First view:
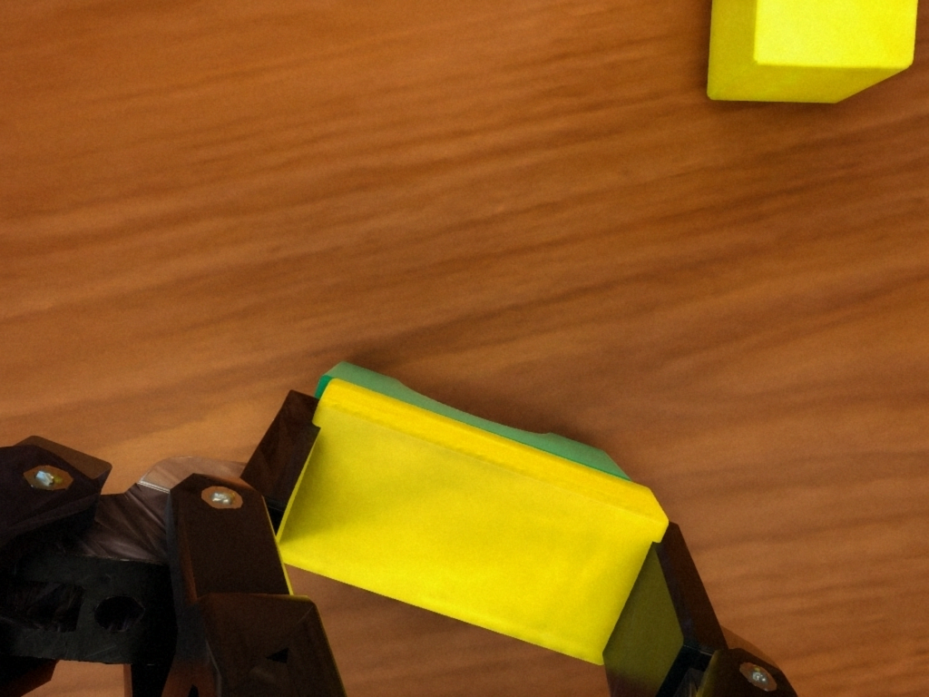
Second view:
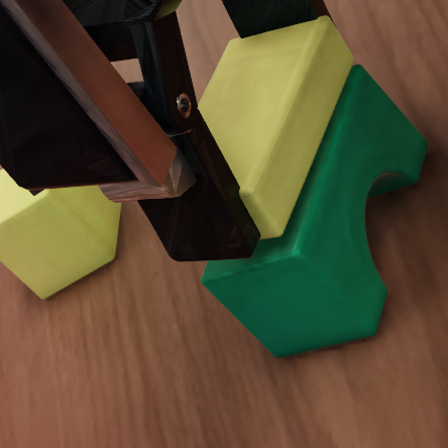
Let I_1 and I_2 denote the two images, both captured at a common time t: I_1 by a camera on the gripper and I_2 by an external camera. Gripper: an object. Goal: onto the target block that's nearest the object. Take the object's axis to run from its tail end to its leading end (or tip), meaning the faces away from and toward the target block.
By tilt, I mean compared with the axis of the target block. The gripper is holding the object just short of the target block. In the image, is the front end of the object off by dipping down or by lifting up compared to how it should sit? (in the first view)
up
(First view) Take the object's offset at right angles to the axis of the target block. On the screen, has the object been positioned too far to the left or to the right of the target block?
It has been positioned too far to the right.
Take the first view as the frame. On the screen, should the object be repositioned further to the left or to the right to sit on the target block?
It should be repositioned further to the left.
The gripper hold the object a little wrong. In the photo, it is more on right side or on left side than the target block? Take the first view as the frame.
Right side
